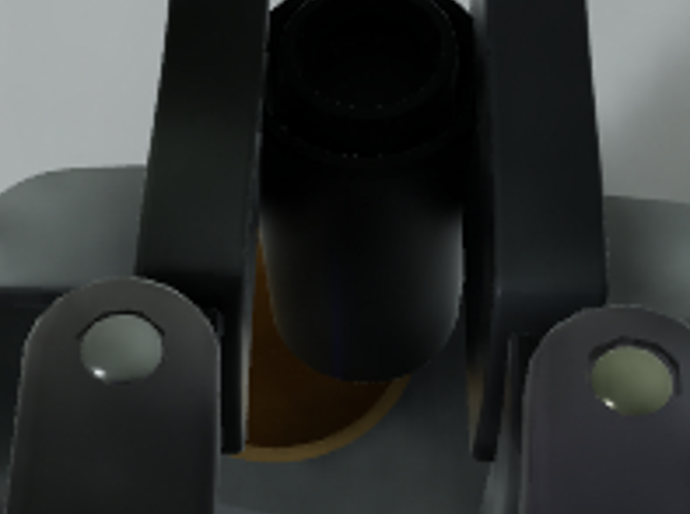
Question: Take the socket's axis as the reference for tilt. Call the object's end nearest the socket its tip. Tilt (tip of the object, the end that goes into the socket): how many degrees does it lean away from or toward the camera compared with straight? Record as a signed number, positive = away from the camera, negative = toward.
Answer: -2°
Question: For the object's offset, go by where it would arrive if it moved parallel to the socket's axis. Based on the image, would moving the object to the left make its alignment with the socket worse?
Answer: No
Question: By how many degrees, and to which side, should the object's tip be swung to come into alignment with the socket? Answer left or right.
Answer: 7 degrees, right
